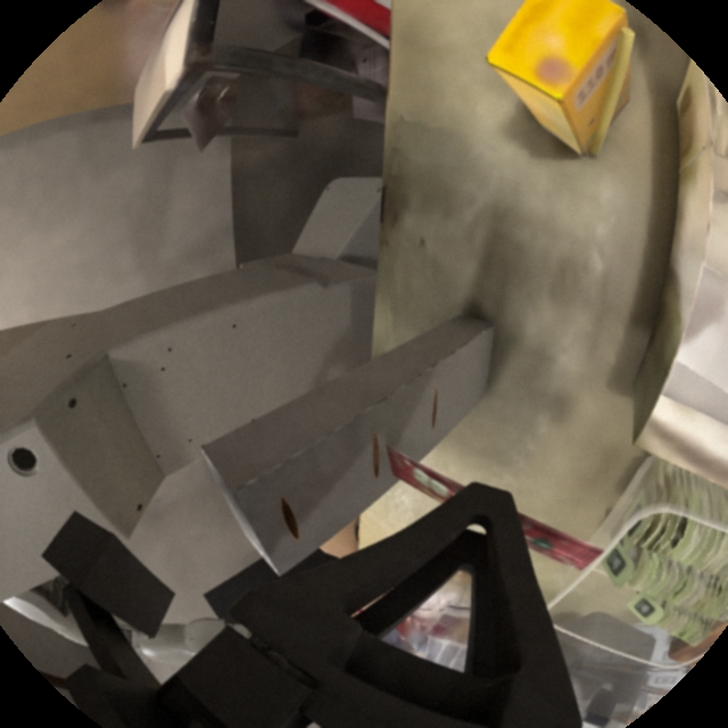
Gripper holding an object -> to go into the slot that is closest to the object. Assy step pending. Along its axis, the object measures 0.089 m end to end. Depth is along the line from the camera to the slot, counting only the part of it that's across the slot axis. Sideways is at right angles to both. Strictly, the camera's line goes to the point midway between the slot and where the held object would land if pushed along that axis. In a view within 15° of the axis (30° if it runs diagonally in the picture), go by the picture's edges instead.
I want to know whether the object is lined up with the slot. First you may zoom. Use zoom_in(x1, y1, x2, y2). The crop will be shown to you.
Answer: zoom_in(310, 360, 570, 620)
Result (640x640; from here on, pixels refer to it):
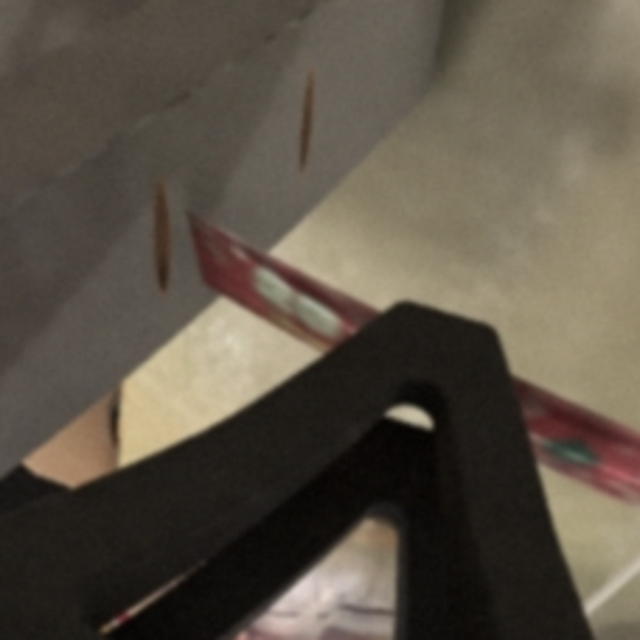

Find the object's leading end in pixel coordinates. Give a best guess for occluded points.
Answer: (193, 249)

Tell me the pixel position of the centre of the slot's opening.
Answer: (162, 241)

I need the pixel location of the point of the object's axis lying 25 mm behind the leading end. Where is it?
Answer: (322, 320)

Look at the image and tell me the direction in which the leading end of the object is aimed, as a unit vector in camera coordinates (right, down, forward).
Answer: [-0.74, -0.29, 0.61]

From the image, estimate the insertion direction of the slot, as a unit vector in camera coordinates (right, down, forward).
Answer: [-0.72, -0.28, 0.64]

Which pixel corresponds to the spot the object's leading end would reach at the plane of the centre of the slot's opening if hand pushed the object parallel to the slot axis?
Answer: (166, 233)

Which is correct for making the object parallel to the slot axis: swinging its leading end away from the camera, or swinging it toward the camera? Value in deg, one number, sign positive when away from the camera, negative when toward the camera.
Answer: 1.9

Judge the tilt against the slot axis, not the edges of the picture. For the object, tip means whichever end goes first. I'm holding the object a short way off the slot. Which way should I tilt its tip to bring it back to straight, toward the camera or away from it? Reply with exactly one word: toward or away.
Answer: away

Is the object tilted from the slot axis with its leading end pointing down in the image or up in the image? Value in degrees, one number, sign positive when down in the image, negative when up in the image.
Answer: -0.1
